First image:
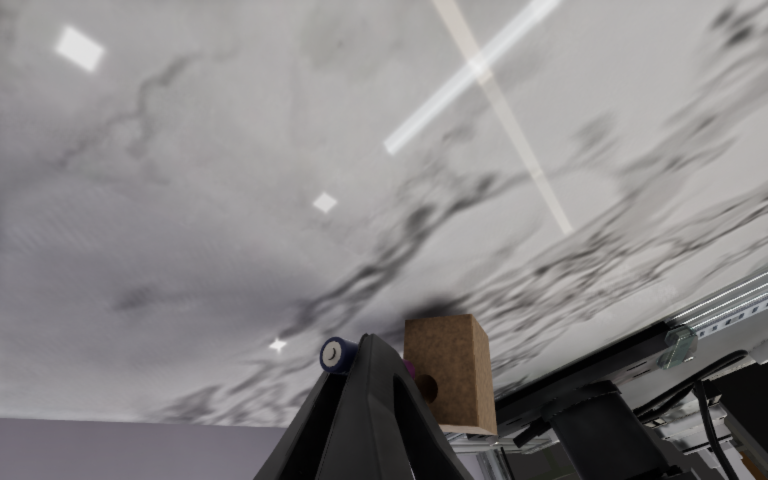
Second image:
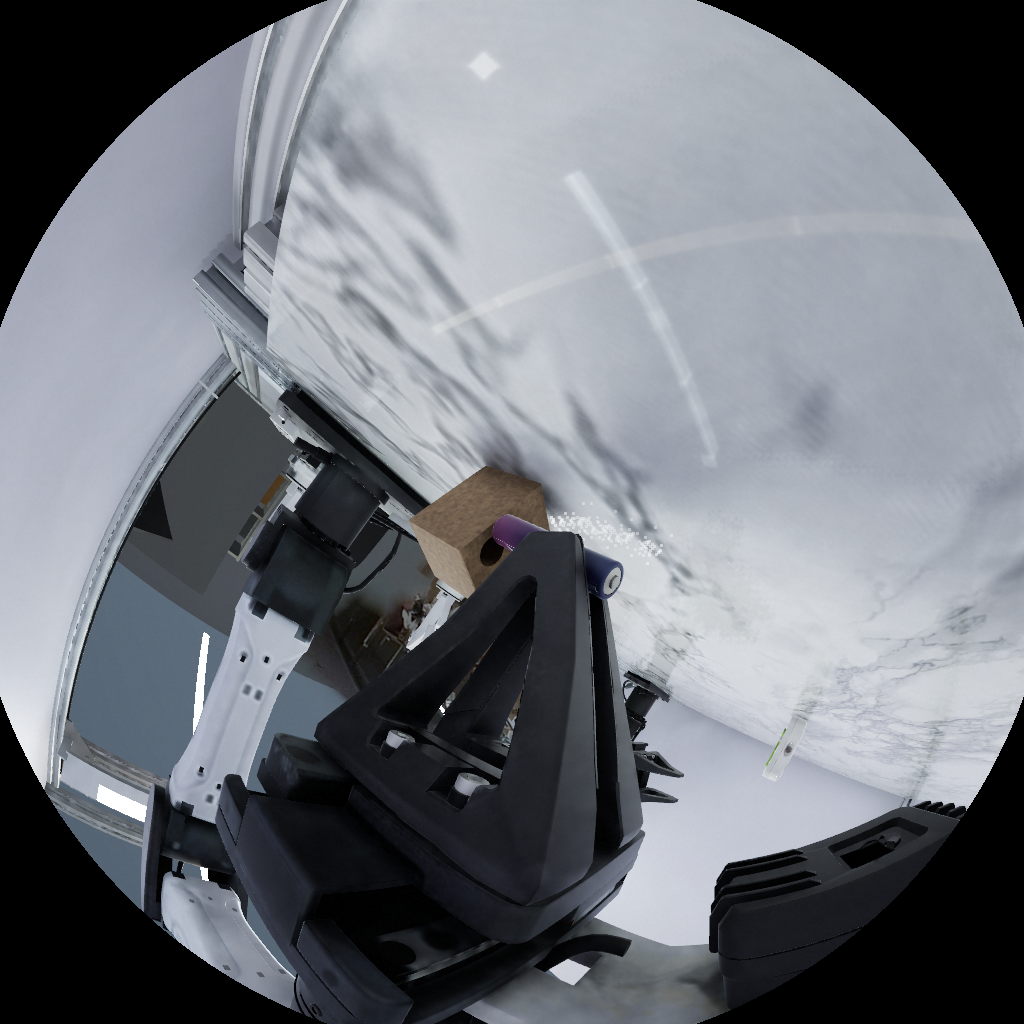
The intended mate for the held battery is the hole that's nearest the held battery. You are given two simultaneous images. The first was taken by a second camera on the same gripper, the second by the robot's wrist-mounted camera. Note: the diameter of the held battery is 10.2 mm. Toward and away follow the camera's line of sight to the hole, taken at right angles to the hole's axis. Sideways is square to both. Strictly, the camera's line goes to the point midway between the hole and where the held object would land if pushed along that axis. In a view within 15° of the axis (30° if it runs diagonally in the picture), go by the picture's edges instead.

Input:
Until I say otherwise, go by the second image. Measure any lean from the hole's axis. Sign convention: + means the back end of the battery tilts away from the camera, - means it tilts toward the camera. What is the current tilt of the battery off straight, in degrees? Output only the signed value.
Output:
-7

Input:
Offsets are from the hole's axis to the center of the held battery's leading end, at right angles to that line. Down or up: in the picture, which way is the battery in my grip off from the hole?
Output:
up

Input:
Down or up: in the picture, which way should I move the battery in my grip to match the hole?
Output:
down
